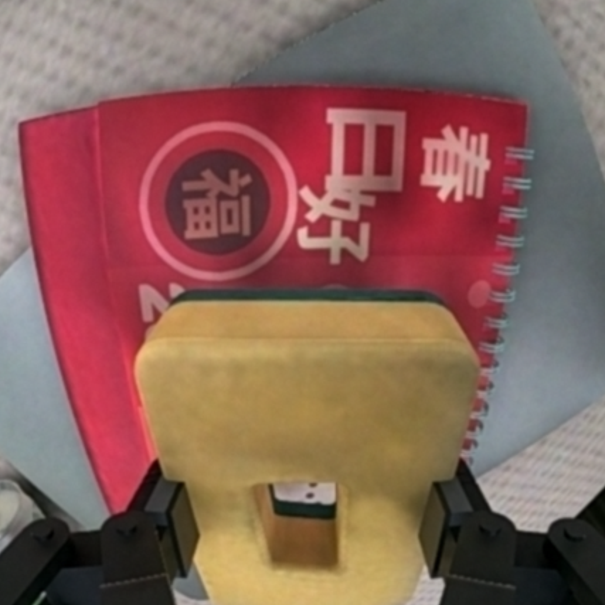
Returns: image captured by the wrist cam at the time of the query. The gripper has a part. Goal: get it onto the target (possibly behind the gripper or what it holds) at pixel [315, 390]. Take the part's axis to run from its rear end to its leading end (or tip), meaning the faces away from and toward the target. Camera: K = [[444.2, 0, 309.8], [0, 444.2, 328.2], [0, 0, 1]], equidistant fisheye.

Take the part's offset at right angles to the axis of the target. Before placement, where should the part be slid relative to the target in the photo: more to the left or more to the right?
It should be slid more to the right.
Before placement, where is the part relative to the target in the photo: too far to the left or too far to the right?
It's too far to the left.
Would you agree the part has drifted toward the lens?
No
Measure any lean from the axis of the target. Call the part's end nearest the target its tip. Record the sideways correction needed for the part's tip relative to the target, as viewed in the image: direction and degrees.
Left, 6°
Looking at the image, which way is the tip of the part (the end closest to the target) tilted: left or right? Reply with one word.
right
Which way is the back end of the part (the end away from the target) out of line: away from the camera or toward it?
Away from the camera
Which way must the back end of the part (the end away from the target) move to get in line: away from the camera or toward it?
Toward it
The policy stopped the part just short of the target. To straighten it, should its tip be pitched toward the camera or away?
Its tip should be pitched away from the camera.
